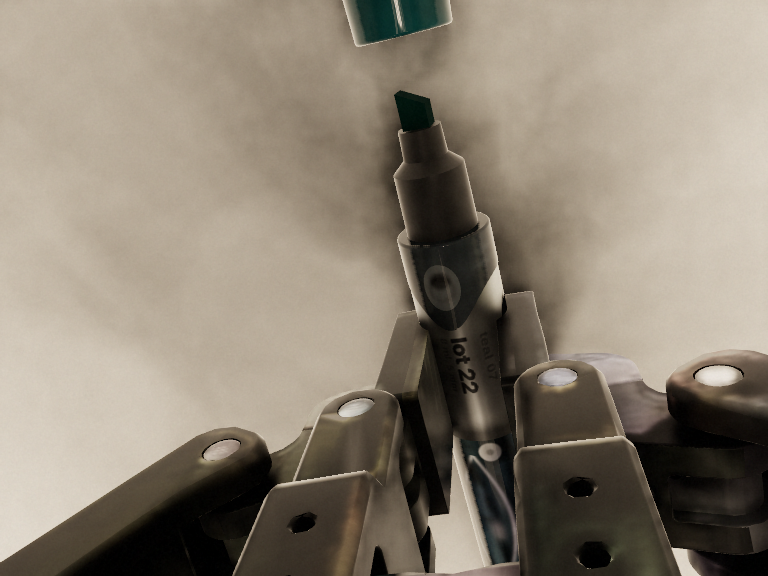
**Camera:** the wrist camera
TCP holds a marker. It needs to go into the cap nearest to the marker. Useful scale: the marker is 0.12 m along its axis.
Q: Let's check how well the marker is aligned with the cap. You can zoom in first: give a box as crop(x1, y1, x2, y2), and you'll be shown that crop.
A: crop(230, 0, 520, 290)
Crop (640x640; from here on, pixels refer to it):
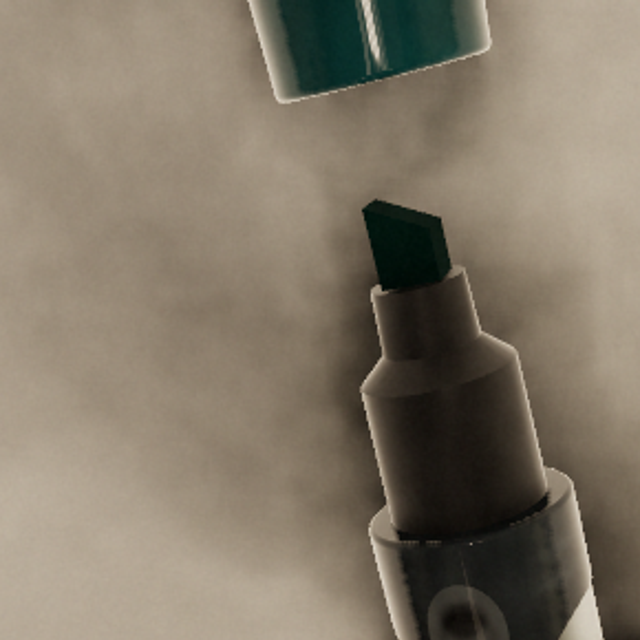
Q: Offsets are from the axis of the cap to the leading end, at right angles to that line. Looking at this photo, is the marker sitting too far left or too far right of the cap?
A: It's sitting too far left.
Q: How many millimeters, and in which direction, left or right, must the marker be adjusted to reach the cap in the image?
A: 1.7 mm, right
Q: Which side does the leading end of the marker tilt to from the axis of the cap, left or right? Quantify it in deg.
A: left, 1°
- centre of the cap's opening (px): (384, 76)
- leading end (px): (387, 199)
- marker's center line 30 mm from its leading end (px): (475, 571)
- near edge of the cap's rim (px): (385, 78)
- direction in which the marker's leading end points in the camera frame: [-0.25, -0.89, -0.38]
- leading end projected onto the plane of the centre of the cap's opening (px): (361, 84)
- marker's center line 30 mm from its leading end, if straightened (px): (471, 578)
